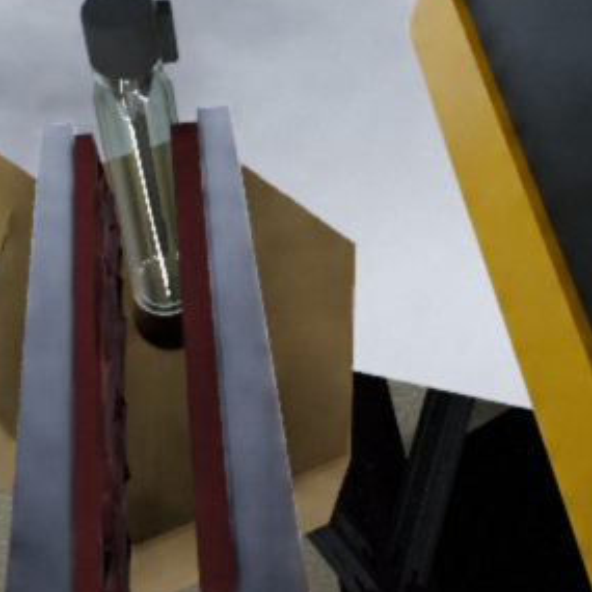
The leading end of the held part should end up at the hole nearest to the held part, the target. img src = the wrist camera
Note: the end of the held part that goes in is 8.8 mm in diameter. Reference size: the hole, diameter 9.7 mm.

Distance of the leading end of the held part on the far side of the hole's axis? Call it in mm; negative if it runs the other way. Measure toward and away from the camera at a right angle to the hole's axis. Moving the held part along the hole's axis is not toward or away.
-1
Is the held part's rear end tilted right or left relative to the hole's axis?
Left
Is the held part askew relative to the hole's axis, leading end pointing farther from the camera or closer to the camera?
Closer
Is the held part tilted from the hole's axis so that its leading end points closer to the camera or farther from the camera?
Closer
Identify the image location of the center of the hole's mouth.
[170, 311]
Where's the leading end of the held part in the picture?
[167, 285]
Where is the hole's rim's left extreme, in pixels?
[132, 308]
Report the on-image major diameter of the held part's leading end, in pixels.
71
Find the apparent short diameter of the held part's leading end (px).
63
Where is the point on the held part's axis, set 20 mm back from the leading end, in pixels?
[148, 179]
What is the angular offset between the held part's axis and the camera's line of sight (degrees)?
34
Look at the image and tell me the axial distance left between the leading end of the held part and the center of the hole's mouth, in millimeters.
8
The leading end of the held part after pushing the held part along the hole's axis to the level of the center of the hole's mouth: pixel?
[164, 315]
